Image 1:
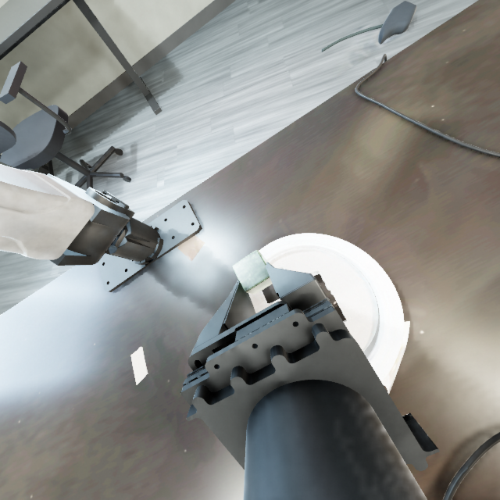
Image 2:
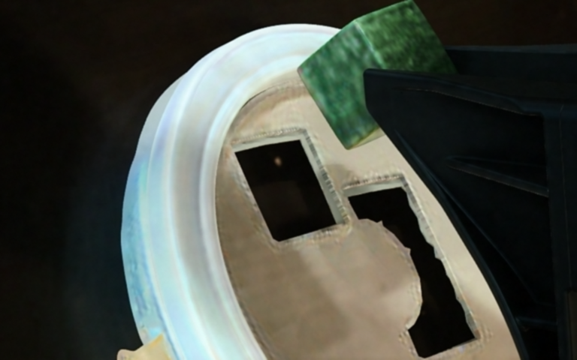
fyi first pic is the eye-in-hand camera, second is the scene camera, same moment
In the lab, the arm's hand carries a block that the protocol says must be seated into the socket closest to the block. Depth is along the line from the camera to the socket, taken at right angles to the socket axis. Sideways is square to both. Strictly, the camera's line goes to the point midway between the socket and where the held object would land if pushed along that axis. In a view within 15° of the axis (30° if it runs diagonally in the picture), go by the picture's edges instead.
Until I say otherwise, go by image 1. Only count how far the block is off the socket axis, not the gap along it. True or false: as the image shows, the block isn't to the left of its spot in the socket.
False
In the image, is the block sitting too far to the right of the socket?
No
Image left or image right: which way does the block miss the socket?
Image left
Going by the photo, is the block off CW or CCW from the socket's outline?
It's off 6° CCW.
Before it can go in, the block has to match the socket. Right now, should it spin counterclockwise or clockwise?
clockwise
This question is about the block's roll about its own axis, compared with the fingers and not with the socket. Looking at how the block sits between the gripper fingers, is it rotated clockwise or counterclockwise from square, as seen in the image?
Counterclockwise
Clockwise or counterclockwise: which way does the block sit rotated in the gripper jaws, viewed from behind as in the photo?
Counterclockwise
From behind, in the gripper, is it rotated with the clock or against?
against
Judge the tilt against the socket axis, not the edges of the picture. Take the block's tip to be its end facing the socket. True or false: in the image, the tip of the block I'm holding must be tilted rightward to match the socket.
False
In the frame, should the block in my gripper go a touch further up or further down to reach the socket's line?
down
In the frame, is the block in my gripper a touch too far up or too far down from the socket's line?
up
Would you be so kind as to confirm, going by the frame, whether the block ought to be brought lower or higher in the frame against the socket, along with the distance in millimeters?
Lower, 6.4 mm
